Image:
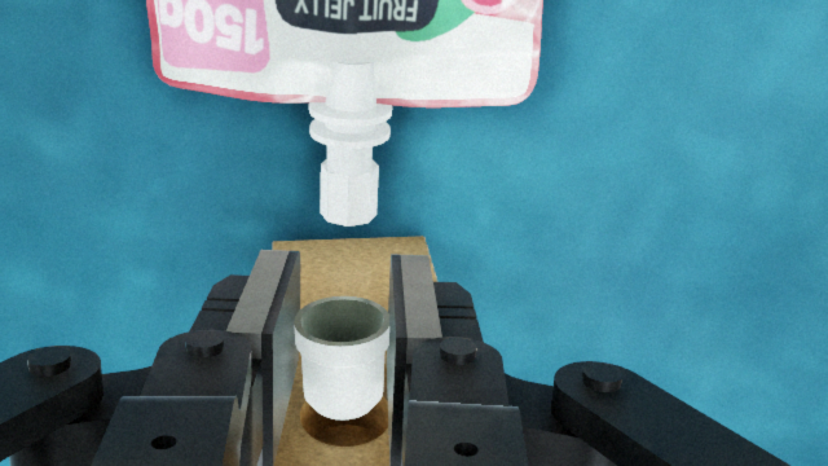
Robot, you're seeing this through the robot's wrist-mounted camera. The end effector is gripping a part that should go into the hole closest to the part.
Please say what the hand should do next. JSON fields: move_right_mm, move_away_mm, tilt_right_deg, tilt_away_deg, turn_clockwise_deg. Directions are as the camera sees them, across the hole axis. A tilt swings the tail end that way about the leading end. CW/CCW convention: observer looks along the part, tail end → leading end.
{"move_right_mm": 0.4, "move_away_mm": -2.3, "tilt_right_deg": 0, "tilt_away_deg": -4, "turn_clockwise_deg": 0}
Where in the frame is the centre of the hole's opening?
(346, 413)
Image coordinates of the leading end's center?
(343, 399)
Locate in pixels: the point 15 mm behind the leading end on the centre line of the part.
(343, 328)
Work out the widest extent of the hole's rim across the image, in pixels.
92 px
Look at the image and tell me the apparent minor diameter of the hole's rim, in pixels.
62 px
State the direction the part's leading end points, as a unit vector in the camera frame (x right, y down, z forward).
[-0.03, 0.90, 0.42]
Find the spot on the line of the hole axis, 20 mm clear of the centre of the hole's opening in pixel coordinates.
(345, 322)
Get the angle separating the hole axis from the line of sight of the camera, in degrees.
49°
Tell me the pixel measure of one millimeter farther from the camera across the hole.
3.7
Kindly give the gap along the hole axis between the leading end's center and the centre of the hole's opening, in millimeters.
1.4 mm
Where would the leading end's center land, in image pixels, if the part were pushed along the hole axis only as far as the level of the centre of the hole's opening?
(343, 405)
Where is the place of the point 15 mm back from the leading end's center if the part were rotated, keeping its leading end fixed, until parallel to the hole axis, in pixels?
(343, 332)
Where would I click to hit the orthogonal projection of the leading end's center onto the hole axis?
(346, 408)
